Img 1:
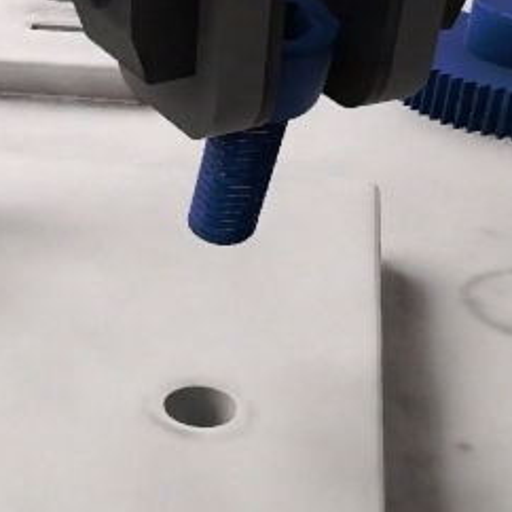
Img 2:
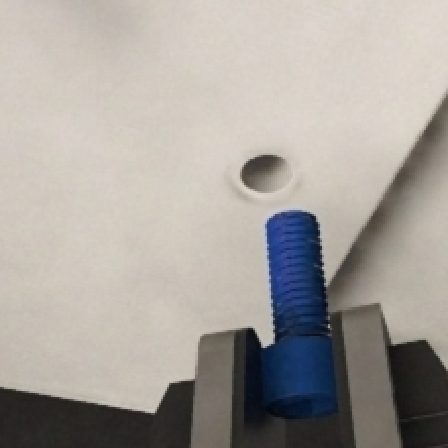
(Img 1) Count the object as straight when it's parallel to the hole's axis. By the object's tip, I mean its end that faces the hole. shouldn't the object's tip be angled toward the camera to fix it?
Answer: yes
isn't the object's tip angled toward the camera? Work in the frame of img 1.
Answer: no
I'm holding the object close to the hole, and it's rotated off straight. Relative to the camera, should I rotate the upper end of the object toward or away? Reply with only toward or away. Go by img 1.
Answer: away
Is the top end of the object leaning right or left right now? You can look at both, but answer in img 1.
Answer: Right
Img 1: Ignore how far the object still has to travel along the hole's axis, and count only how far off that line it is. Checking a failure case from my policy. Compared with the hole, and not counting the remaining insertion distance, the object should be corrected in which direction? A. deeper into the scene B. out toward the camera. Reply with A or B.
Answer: B
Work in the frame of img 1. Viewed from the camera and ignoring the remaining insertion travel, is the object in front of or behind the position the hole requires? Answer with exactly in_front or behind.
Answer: behind
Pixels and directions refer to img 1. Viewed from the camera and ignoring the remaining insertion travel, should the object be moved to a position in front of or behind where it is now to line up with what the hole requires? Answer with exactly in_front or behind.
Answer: in_front
